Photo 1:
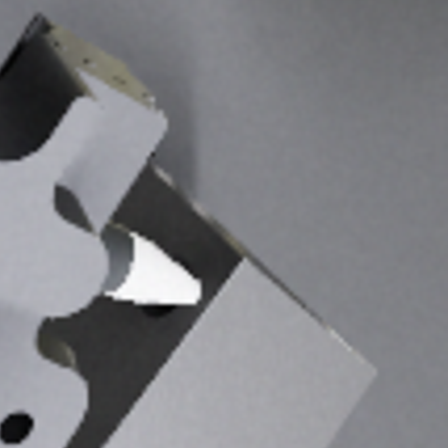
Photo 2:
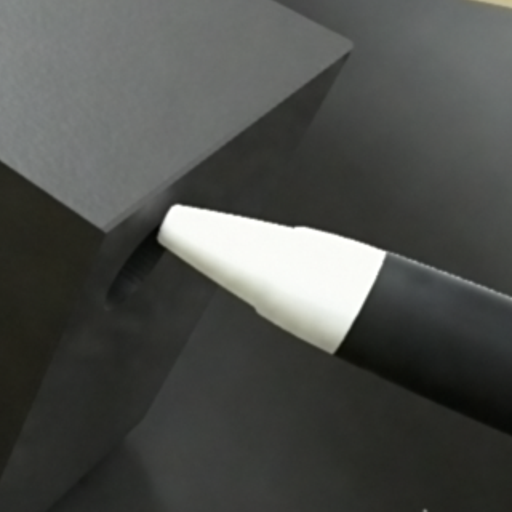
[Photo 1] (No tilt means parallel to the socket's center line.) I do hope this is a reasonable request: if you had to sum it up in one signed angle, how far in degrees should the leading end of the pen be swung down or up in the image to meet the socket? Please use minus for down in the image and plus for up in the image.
-13°
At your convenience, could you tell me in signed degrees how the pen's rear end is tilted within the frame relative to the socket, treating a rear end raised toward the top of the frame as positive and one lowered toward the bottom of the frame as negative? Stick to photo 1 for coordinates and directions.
-13°
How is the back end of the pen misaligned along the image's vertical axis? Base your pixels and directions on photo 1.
Tilted down
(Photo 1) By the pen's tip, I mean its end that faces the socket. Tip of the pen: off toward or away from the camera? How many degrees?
Away, 3°
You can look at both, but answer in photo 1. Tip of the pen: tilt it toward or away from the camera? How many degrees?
Toward, 3°
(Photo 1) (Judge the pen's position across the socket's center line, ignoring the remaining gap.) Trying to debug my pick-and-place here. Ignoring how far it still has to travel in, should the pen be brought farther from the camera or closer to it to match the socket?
Farther
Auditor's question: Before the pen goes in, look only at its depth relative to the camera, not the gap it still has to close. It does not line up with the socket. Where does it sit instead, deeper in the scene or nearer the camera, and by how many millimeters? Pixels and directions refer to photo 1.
Nearer the camera, 9.3 mm
